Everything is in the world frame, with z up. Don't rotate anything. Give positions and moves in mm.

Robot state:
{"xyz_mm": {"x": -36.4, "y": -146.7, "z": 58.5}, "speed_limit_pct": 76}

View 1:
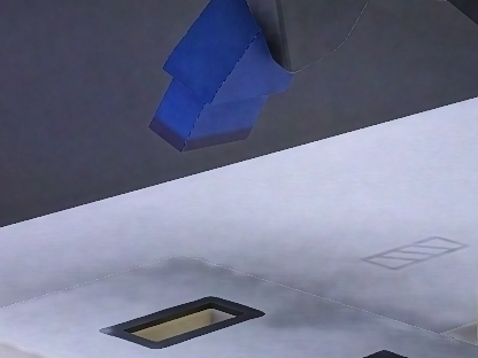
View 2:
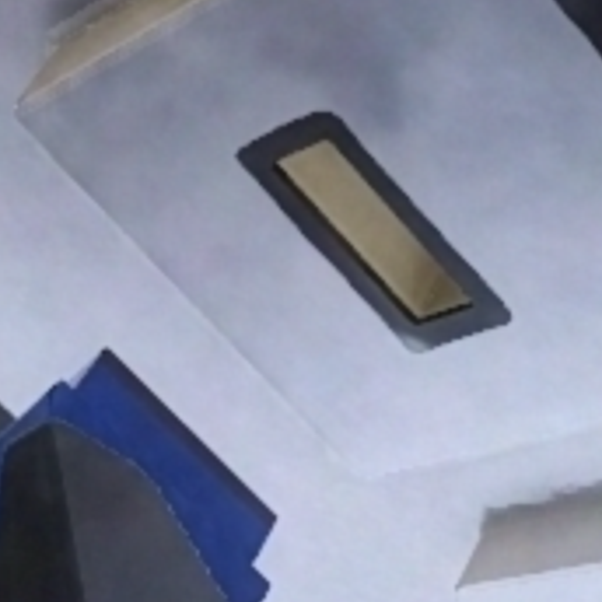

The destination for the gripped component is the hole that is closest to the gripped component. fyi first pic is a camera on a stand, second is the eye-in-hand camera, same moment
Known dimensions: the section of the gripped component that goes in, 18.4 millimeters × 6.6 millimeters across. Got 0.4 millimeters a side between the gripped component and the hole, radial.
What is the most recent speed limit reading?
76%
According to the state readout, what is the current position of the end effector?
{"x": -36.4, "y": -146.7, "z": 58.5}
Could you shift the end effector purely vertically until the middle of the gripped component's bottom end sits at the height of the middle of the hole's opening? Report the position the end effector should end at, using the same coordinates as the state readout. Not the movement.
{"x": -36.4, "y": -146.7, "z": 30.2}
